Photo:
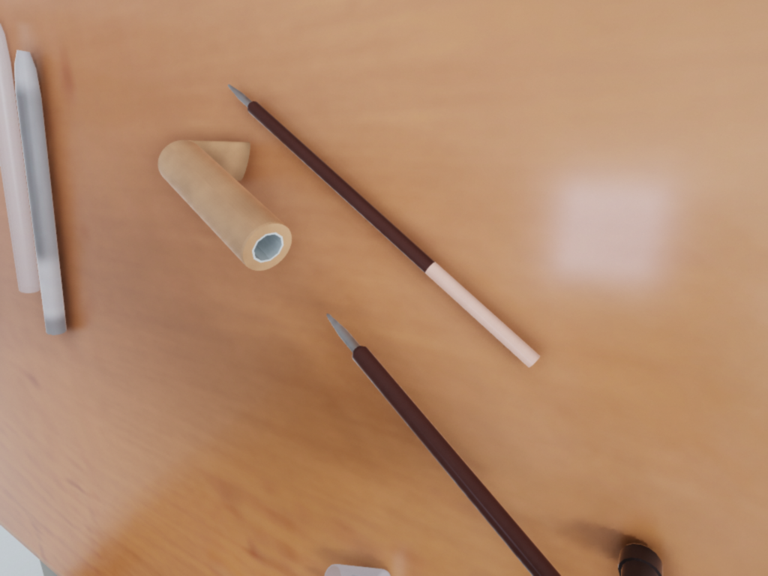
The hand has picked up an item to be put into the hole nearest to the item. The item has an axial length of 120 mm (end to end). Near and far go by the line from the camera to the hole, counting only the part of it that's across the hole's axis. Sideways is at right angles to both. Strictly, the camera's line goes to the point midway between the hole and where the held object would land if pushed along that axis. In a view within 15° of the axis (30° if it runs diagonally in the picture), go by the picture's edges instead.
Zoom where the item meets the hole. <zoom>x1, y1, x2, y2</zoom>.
<zoom>190, 150, 420, 380</zoom>
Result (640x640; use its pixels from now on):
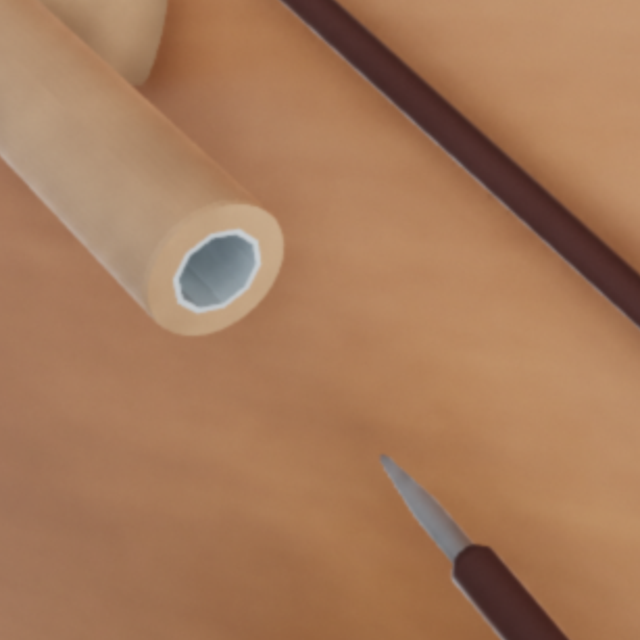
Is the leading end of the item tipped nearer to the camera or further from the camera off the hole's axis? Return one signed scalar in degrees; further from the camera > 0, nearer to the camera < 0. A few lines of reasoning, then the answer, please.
If it were straight, the item would be seen about 58° from end-on
It's seen about 67° from end-on
Its rear end leans 67 - 58 = 9° further from the camera, so its leading end points nearer to the camera
Answer: -9
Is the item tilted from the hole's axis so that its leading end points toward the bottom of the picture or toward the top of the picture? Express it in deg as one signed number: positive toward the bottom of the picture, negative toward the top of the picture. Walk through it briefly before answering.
Leading end at (380, 454)
10 mm back along its center line: (456, 544)
If it were straight, that would be at (458, 532)
The difference has a component of 10.2 px toward the bottom of the picture
At about 12.99 px/mm, that's 10.2 / 12.99 = 0.8 mm
Its rear end leans asin(0.8 / 10) = 5° that way, so its leading end points toward the top of the picture
Answer: -5
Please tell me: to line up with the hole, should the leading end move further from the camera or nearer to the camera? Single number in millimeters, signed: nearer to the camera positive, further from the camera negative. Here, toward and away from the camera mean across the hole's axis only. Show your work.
Leading end at (380, 454), hole at (218, 271)
Gap along the axis ≈ 19.3 mm
Pushed straight in, it lands at (249, 322)
Its miss has a component of 58.3 px further from the camera
Scale that way ≈ 7.86 px/mm
Offset = 58.3 / 7.86 = 7.4 mm
Answer: 7.4
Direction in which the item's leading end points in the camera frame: [-0.64, -0.69, 0.35]
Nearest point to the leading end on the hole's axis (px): (355, 407)
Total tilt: 10°
